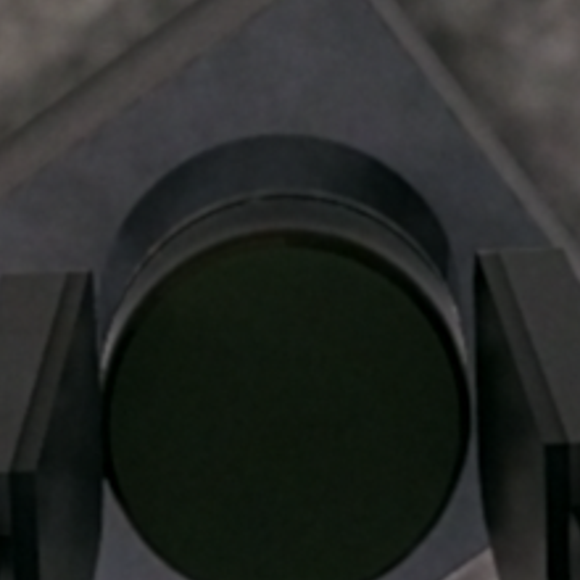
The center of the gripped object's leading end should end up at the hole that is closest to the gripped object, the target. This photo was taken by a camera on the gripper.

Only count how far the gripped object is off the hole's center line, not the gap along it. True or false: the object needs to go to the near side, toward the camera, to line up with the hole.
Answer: False
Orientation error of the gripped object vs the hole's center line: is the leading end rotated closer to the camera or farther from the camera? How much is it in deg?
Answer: farther, 11.4°
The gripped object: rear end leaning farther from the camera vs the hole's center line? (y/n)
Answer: no
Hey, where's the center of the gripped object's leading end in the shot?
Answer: (285, 366)
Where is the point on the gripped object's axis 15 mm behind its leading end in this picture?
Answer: (285, 412)
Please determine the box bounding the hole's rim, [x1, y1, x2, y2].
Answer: [98, 134, 460, 476]
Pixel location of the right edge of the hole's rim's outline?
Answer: (460, 294)
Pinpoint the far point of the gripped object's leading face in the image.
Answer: (295, 547)
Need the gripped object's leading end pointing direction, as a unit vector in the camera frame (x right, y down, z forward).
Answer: [-0.05, 0.04, 1.00]
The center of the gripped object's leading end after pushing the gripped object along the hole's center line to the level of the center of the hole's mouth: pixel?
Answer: (280, 276)
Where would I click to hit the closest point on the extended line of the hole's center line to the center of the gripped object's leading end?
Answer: (285, 400)
